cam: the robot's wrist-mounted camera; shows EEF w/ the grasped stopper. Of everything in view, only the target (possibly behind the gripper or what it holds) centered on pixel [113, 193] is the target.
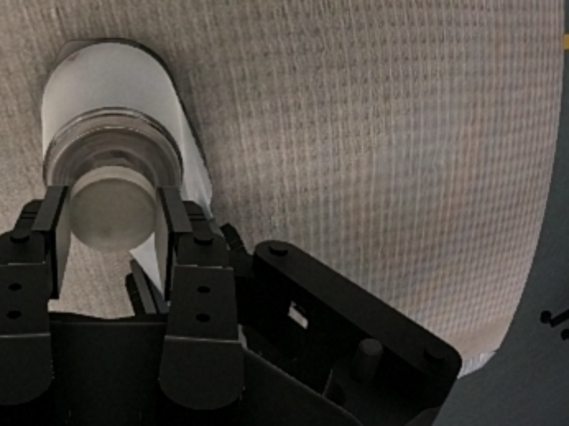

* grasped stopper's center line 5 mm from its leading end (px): (112, 212)
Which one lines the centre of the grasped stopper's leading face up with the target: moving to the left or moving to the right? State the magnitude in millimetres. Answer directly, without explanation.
0 mm
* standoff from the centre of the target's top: 12 mm
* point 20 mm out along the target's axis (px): (114, 221)
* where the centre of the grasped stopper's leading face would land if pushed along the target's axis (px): (112, 189)
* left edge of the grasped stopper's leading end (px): (69, 205)
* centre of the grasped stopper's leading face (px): (112, 204)
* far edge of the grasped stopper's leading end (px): (113, 240)
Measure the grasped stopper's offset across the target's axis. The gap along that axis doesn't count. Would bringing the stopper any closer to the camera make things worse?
Yes
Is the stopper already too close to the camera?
Yes
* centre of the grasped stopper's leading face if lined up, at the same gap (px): (114, 209)
